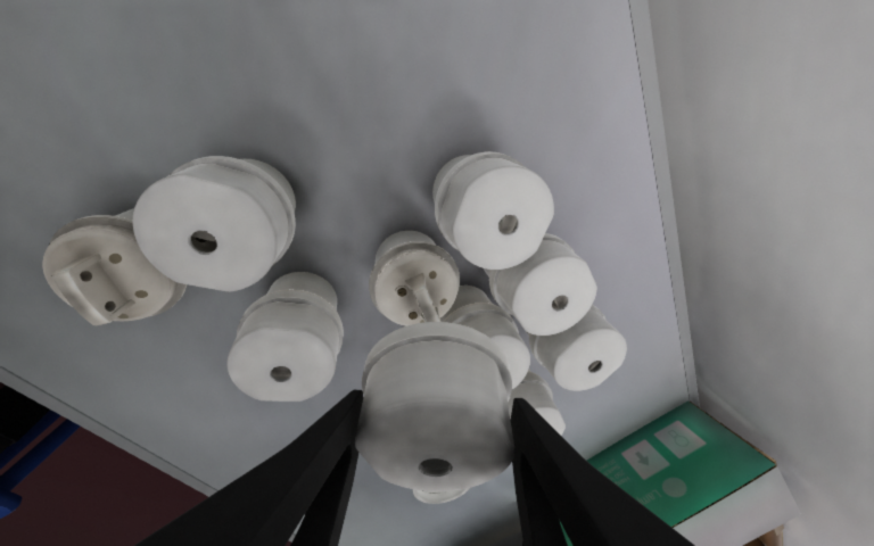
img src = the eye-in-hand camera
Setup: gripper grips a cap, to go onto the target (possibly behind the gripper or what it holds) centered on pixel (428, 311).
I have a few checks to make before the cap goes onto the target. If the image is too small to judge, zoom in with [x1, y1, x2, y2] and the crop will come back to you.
[280, 256, 570, 546]
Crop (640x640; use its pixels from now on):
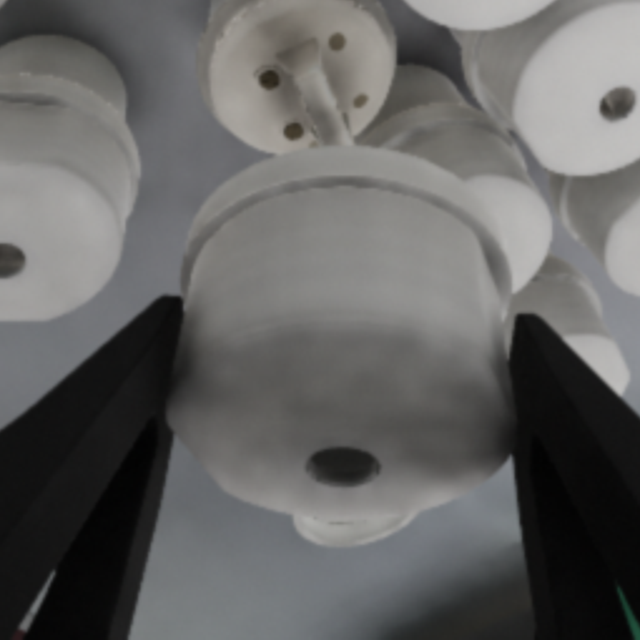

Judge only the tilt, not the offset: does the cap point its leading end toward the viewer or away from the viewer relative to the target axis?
Toward

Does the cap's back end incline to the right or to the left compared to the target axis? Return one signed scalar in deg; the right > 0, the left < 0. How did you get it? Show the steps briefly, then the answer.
Leading end at (346, 265)
30 mm back along its center line: (343, 458)
If it were straight, that would be at (394, 438)
The difference has a component of 55.5 px to the left
At about 8.14 px/mm, that's 55.5 / 8.14 = 6.8 mm
Its back end leans asin(6.8 / 30) = 13° that way, so its leading end points to the right
Answer: -13

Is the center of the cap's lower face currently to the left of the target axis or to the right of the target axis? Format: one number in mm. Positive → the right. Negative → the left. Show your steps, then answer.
Leading end at (346, 265), target at (328, 122)
Gap along the axis ≈ 41.1 mm
Pushed straight on, it lands at (307, 125)
Its miss has a component of 20.6 px to the left
Scale that way ≈ 4.8 px/mm
Offset = 20.6 / 4.8 = 4.3 mm
Answer: -4.3
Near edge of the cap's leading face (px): (306, 146)
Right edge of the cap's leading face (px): (505, 243)
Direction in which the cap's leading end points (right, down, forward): [0.01, -0.54, 0.84]
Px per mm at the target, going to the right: 4.8
